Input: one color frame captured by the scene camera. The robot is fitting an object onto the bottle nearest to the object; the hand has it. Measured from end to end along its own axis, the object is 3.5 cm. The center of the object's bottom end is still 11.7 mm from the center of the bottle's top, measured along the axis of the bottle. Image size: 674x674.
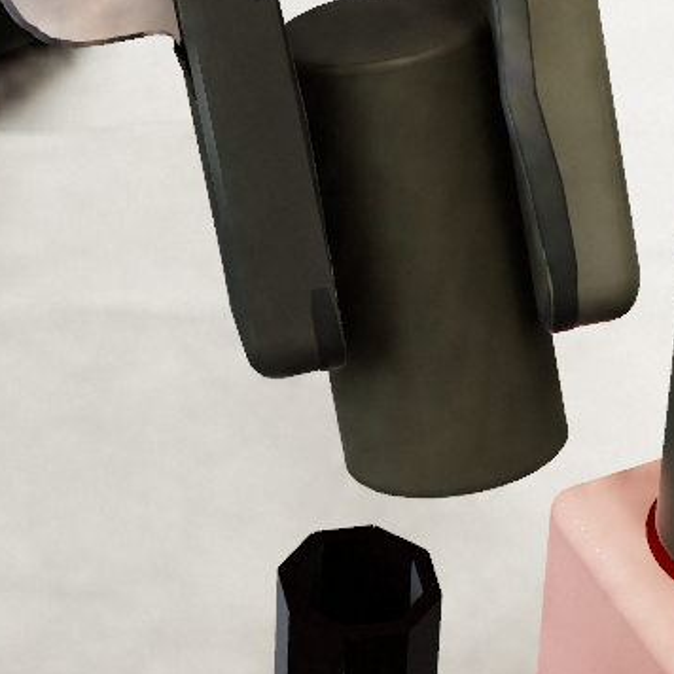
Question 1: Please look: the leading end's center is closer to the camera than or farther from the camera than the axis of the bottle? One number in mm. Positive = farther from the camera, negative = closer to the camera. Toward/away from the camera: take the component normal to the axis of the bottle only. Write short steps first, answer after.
Leading end at (457, 449), bottle at (359, 581)
Gap along the axis ≈ 11.7 mm
Pushed straight on, it lands at (450, 559)
Its miss has a component of 27.8 px farther from the camera
Scale that way ≈ 9.2 px/mm
Offset = 27.8 / 9.2 = 3.0 mm
So: +3.0
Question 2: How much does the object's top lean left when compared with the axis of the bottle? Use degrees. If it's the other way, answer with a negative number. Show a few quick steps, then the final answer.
Leading end at (457, 449)
30 mm back along its center line: (390, 82)
If it were straight, that would be at (476, 144)
The difference has a component of 88.7 px left
At about 14.03 px/mm, that's 88.7 / 14.03 = 6.3 mm
Its top leans asin(6.3 / 30) = 12° that way, so its leading end points right
So: +12
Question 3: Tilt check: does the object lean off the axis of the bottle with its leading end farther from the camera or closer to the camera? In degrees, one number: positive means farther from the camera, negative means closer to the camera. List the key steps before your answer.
If it were straight, the object would be seen about 47° from end-on
It's seen about 65° from end-on
Its top leans 65 - 47 = 18° farther from the camera, so its leading end points closer to the camera
So: -18
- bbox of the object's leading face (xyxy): [346, 401, 568, 500]
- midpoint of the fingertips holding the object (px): (430, 305)
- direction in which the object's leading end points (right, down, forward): [0.22, 0.92, 0.34]
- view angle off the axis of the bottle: 45 deg
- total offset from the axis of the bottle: 7.5 mm
